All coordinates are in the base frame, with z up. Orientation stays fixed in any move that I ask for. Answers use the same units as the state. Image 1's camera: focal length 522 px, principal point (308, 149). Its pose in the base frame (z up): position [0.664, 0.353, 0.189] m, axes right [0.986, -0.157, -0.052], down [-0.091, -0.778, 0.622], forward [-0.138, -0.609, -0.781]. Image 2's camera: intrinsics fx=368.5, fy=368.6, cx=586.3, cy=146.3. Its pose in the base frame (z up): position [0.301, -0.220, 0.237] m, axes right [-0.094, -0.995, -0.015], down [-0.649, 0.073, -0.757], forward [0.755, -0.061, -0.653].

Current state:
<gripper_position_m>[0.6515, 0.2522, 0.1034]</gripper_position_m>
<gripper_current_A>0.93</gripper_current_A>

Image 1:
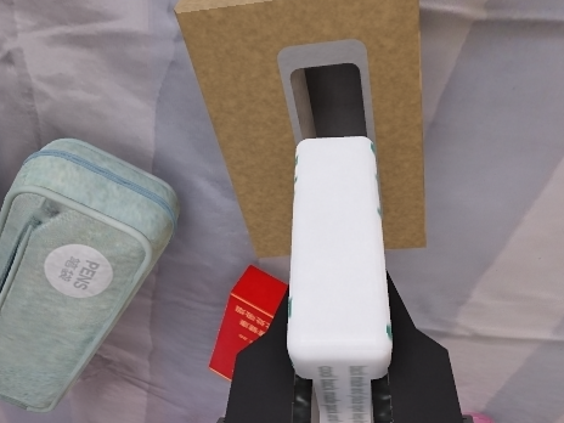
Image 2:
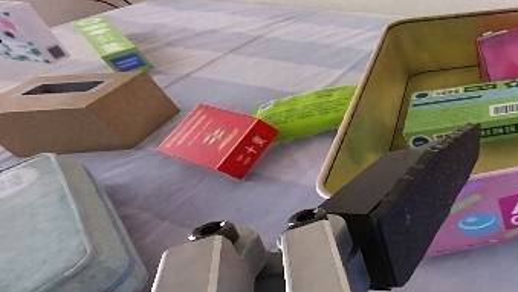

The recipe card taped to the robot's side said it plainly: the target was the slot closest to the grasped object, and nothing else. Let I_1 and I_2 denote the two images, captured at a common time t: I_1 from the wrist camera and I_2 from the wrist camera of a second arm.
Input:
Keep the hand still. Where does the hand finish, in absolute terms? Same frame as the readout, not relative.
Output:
[0.6515, 0.2522, 0.1034]
